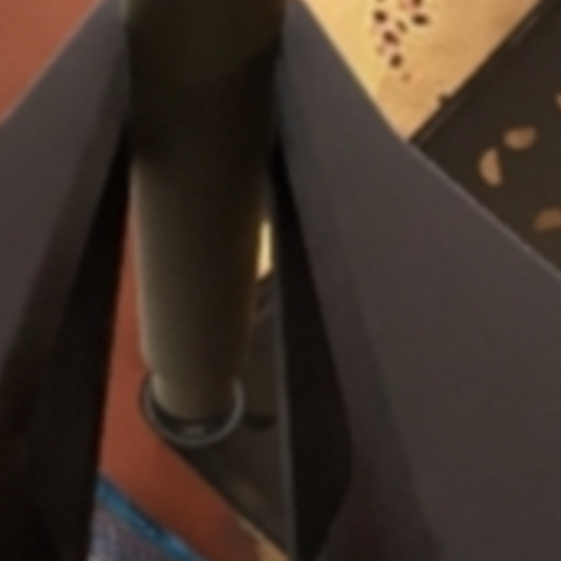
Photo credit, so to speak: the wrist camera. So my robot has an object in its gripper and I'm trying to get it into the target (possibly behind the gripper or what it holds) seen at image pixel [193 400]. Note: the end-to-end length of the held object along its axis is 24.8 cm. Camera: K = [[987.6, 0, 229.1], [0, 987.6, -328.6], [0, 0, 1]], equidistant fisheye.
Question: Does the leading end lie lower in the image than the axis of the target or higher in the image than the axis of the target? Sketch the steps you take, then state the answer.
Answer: Leading end at [195, 387], target at [193, 400]
Gap along the axis ≈ 6.3 mm
Pushed straight in, it lands at [195, 385]
Its miss has a component of 14.5 px toward the top of the picture
Scale that way ≈ 5.3 px/mm
Offset = 14.5 / 5.3 = 2.7 mm
Final answer: Higher

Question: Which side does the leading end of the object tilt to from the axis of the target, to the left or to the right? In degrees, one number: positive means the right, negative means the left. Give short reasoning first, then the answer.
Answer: Leading end at [195, 387]
50 mm back along its center line: [198, 235]
If it were straight, that would be at [195, 414]
The difference has a component of 1.8 px to the right
At about 8.06 px/mm, that's 1.8 / 8.06 = 0.2 mm
Its back end leans asin(0.2 / 50) = 0° that way
Final answer: 0

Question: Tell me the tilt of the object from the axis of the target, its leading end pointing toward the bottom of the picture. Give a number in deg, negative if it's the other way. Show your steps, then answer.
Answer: Leading end at [195, 387]
50 mm back along its center line: [198, 235]
If it were straight, that would be at [195, 414]
The difference has a component of 179.3 px toward the top of the picture
At about 7.48 px/mm, that's 179.3 / 7.48 = 24.0 mm
Its back end leans asin(24.0 / 50) = 29° that way, so its leading end points toward the bottom of the picture
Final answer: 29
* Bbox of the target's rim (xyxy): [152, 363, 233, 436]
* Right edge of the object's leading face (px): [236, 388]
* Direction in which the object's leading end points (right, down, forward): [-0.03, 0.91, 0.40]
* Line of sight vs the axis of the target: 5 deg
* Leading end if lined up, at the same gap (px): [193, 403]
